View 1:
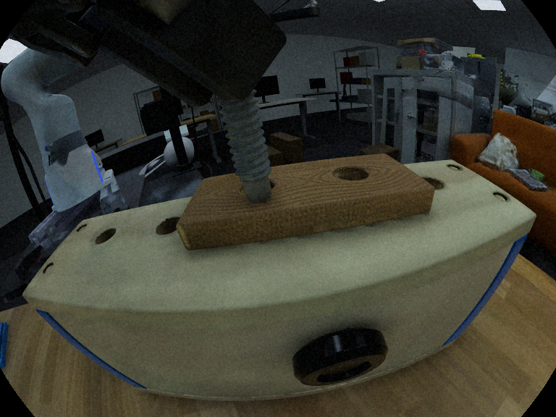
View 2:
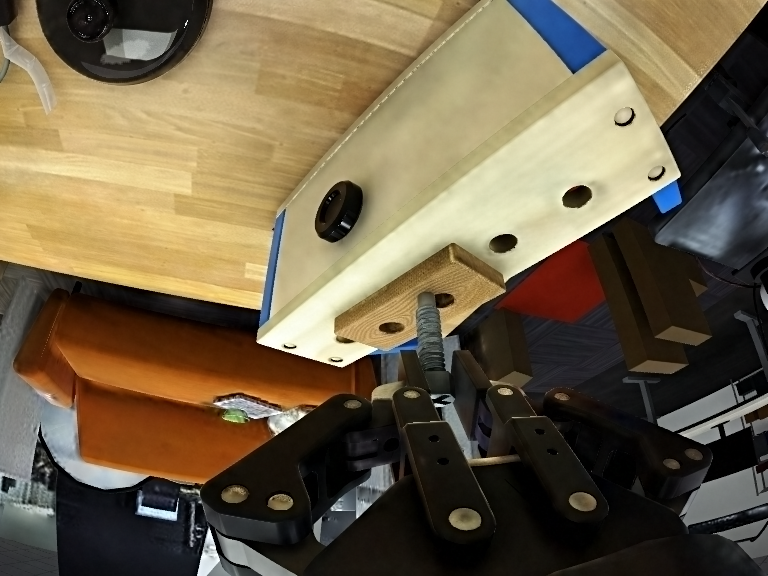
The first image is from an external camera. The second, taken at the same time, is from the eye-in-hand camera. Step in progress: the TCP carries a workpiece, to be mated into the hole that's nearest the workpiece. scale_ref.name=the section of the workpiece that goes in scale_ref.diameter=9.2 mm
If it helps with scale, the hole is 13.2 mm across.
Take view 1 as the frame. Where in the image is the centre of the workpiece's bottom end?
(259, 196)

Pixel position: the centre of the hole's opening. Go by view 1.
(256, 186)

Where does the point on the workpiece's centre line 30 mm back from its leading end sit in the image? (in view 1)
(238, 105)

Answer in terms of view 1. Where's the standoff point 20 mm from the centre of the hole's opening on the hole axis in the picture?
(246, 133)

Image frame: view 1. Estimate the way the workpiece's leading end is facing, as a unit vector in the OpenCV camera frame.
[0.16, 0.83, 0.54]

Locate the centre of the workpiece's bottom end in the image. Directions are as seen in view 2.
(425, 296)

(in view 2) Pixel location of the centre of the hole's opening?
(441, 300)

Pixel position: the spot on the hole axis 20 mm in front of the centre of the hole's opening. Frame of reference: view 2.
(445, 337)

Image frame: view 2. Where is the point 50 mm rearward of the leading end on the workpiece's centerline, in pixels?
(434, 396)

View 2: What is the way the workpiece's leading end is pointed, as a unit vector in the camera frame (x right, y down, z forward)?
[-0.02, -0.81, 0.58]

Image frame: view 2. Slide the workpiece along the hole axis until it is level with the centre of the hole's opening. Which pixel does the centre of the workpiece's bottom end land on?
(425, 295)

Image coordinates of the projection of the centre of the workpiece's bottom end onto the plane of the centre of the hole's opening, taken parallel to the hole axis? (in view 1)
(259, 198)

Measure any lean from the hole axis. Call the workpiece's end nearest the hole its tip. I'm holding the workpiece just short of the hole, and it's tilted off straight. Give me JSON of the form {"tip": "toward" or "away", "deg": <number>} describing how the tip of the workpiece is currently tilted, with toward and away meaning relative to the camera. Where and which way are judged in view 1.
{"tip": "away", "deg": 2}

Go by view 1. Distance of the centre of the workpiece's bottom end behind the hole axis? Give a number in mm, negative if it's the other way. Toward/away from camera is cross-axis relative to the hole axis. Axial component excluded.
-9.8

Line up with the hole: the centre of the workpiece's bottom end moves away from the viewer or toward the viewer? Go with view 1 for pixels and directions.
away
